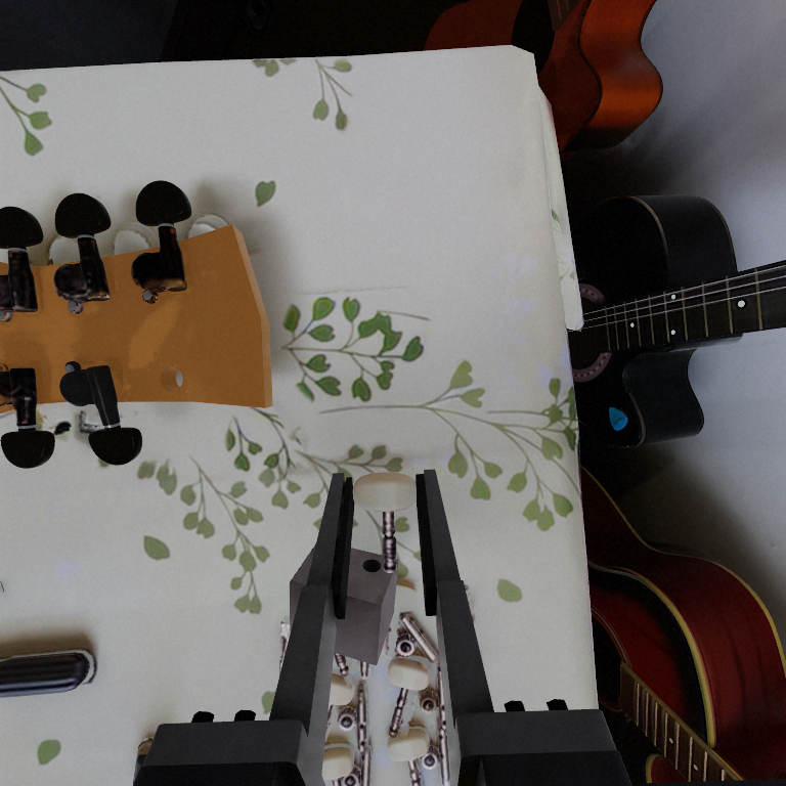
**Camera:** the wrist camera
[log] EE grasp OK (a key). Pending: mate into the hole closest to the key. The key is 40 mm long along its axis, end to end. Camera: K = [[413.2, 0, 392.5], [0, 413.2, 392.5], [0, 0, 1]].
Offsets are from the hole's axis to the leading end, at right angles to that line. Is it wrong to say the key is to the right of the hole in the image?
No

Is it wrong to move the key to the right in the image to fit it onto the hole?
Yes

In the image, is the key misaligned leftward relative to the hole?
No

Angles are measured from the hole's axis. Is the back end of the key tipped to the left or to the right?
left

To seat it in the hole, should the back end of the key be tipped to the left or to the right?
right

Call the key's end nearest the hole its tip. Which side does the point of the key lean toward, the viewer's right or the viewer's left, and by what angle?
The viewer's right, 6°

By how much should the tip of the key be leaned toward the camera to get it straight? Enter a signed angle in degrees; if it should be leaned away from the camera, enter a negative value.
-4°

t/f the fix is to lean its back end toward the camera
true

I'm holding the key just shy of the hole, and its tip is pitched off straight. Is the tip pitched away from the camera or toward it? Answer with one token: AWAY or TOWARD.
TOWARD

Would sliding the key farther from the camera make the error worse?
No

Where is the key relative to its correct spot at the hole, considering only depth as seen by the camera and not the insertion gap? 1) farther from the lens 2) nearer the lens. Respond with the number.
2
